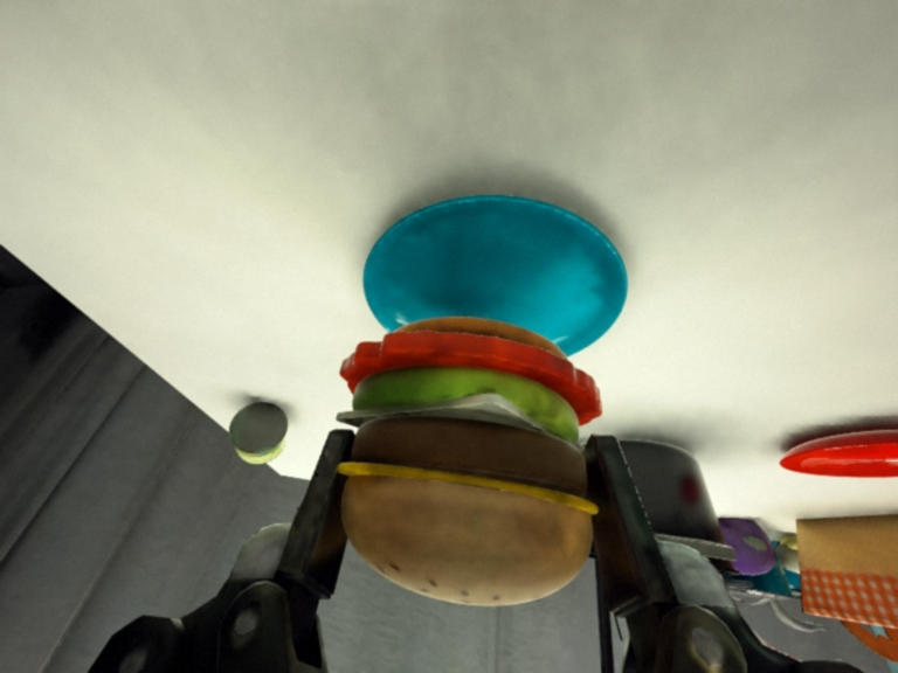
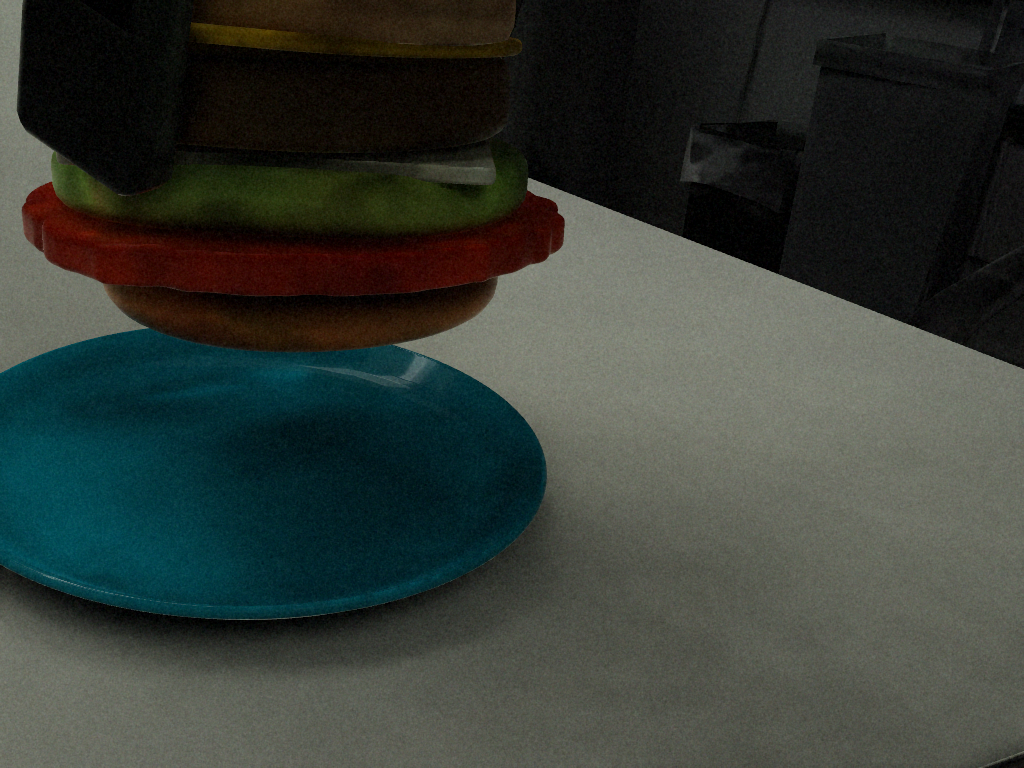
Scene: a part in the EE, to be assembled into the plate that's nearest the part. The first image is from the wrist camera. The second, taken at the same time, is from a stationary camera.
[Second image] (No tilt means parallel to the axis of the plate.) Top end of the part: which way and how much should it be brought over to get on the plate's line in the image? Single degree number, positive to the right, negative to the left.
4°

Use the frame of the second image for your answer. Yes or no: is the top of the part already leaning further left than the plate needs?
yes

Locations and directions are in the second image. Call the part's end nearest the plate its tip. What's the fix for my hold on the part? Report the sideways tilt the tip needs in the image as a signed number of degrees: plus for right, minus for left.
-4°

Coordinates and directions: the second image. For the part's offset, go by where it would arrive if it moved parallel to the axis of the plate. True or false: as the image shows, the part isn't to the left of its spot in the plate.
True

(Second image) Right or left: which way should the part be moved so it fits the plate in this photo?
left

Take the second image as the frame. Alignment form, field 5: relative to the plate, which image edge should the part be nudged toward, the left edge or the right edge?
Left edge

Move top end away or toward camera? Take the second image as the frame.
toward
